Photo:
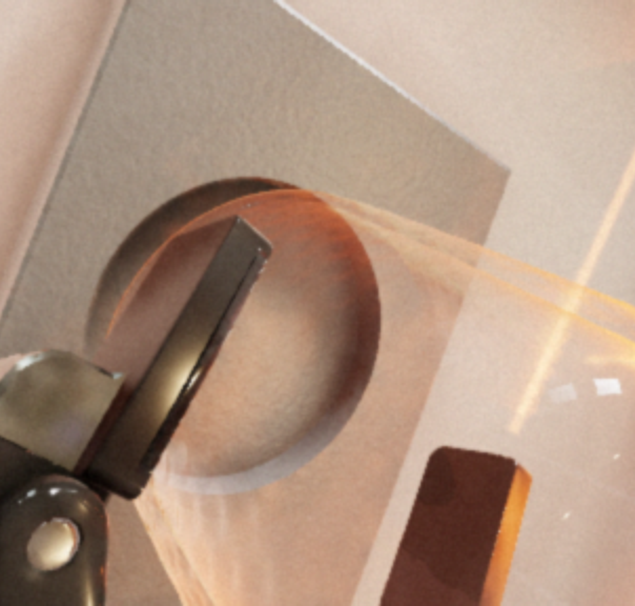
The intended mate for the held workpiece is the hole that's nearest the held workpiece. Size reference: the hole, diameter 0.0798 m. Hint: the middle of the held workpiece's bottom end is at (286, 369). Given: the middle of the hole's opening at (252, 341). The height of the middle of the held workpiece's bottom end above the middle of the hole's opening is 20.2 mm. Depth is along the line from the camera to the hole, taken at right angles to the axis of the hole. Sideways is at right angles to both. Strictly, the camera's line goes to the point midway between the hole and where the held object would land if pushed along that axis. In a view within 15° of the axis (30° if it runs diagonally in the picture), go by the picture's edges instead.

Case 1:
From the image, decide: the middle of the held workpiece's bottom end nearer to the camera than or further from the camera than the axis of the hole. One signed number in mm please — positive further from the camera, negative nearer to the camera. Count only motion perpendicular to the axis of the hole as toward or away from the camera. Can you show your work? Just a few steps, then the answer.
Leading end at (286, 369), hole at (252, 341)
Gap along the axis ≈ 20.2 mm
Pushed straight in, it lands at (247, 347)
Its miss has a component of 1.9 px nearer to the camera
Scale that way ≈ 3.54 px/mm
Offset = 1.9 / 3.54 = 0.5 mm
So: -0.5
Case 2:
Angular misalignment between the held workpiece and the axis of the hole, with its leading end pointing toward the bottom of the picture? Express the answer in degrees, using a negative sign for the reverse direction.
-6
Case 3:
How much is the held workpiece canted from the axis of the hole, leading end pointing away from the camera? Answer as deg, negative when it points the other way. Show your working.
Leading end at (286, 369)
50 mm back along its center line: (425, 491)
If it were straight, that would be at (450, 460)
The difference has a component of 6.9 px nearer to the camera
At about 4.67 px/mm, that's 6.9 / 4.67 = 1.5 mm
Its back end leans asin(1.5 / 50) = 2° that way, so its leading end points further from the camera
So: 2
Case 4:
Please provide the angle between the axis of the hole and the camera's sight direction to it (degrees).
29 deg
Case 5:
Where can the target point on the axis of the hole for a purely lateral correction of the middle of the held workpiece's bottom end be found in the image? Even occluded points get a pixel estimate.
(292, 361)
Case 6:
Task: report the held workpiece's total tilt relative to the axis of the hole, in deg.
7 deg
